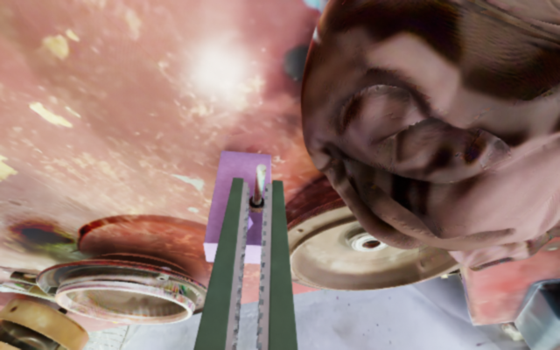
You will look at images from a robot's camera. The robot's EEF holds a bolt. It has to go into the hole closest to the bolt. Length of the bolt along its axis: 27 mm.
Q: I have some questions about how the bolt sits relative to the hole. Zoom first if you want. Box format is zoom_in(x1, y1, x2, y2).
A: zoom_in(180, 130, 300, 250)
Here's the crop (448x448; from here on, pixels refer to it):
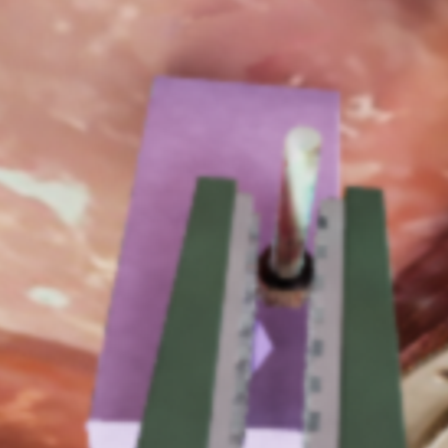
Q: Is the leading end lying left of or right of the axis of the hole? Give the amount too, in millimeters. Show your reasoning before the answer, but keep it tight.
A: Leading end at (283, 284), hole at (238, 344)
Gap along the axis ≈ 19.4 mm
Pushed straight in, it lands at (275, 360)
Its miss has a component of 38.6 px right
Scale that way ≈ 6.81 px/mm
Offset = 38.6 / 6.81 = 5.7 mm
Answer: right, 5.7 mm
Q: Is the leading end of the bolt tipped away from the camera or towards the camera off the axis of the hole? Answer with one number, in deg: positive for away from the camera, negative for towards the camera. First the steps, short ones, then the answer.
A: Leading end at (283, 284)
20 mm back along its center line: (293, 179)
If it were straight, that would be at (294, 187)
The difference has a component of 8.2 px away from the camera
At about 6.43 px/mm, that's 8.2 / 6.43 = 1.3 mm
Its tail end leans asin(1.3 / 20) = 4° that way, so its leading end points towards the camera
Answer: -4
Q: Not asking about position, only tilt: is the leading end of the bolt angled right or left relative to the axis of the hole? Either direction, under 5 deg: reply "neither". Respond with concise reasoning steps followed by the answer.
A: Leading end at (283, 284)
20 mm back along its center line: (293, 179)
If it were straight, that would be at (294, 187)
The difference has a component of 1.6 px left
At about 8.49 px/mm, that's 1.6 / 8.49 = 0.2 mm
Its tail end leans asin(0.2 / 20) = 1° that way, so its leading end points right
Answer: neither
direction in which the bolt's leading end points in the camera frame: [-0.12, 0.71, 0.70]
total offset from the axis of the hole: 6.1 mm
